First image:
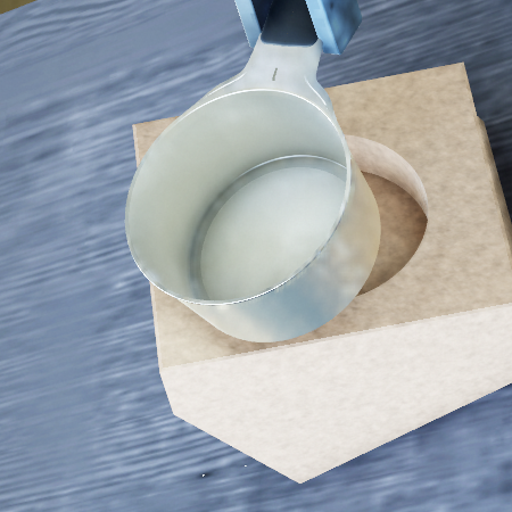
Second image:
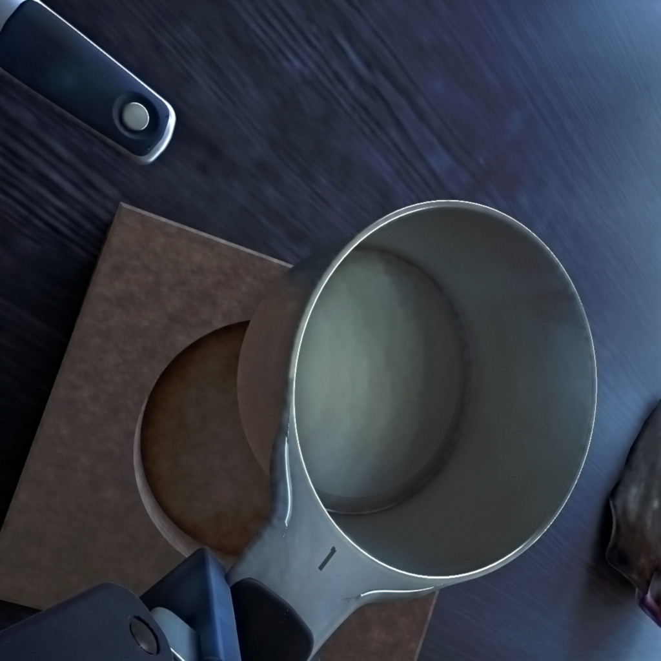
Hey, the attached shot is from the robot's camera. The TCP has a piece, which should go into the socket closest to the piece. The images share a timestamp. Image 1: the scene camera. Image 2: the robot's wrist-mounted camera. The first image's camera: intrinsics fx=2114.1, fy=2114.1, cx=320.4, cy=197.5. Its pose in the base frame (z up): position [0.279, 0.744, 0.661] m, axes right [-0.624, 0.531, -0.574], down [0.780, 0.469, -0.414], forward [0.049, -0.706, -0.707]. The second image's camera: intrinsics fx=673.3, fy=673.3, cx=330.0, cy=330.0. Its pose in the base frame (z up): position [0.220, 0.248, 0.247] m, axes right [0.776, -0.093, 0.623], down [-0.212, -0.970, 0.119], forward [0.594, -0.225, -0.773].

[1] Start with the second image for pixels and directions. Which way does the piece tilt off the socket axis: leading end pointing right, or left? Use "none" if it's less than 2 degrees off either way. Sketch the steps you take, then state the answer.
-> Leading end at [363, 379]
30 mm back along its center line: [424, 386]
If it were straight, that would be at [392, 389]
The difference has a component of 33.3 px right
At about 3.89 px/mm, that's 33.3 / 3.89 = 8.6 mm
Its tail end leans asin(8.6 / 30) = 17° that way, so its leading end points left
Answer: Left
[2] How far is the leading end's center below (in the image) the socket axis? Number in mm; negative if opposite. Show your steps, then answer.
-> Leading end at [363, 379], socket at [269, 449]
Gap along the axis ≈ 24.6 mm
Pushed straight in, it lands at [345, 374]
Its miss has a component of 73.7 px up in the image
Scale that way ≈ 3.11 px/mm
Offset = 73.7 / 3.11 = 23.7 mm
Answer: -23.7
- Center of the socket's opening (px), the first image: [322, 216]
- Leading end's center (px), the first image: [283, 247]
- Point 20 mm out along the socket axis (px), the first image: [315, 184]
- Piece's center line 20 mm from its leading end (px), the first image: [262, 223]
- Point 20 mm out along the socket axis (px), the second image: [276, 461]
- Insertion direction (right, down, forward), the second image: [-0.19, 0.00, 0.98]
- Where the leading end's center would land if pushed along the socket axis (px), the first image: [292, 285]
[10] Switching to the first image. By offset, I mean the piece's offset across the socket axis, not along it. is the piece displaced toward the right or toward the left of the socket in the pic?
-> toward the left
